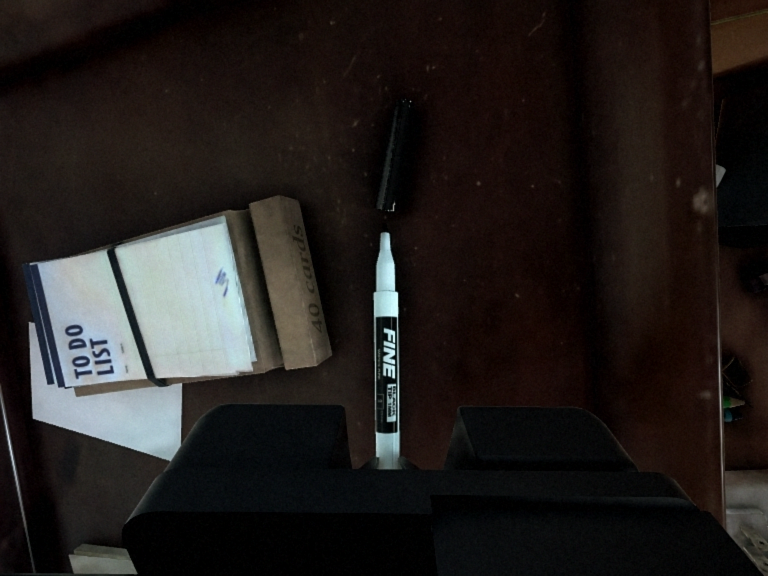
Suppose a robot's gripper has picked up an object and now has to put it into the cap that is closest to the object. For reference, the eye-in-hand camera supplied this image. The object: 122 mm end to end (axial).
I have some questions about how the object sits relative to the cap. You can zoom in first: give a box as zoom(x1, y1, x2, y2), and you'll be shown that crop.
zoom(320, 190, 420, 290)
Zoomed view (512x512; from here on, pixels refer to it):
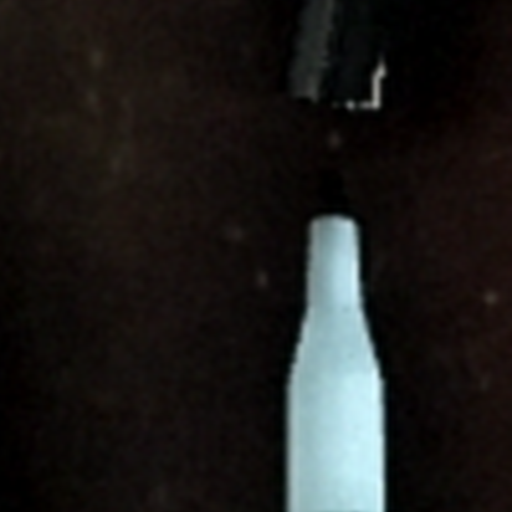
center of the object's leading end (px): (332, 168)
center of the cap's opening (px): (338, 108)
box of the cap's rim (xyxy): [288, 98, 388, 117]
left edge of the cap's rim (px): (287, 98)
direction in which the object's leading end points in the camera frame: [-0.01, -0.99, 0.17]
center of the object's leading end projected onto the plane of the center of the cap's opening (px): (342, 111)
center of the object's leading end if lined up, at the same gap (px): (327, 166)
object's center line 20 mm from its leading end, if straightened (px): (294, 381)

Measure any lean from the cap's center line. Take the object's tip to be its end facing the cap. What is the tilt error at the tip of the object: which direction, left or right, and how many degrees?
Left, 10°

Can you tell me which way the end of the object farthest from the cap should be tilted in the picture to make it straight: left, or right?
Left

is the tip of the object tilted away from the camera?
yes
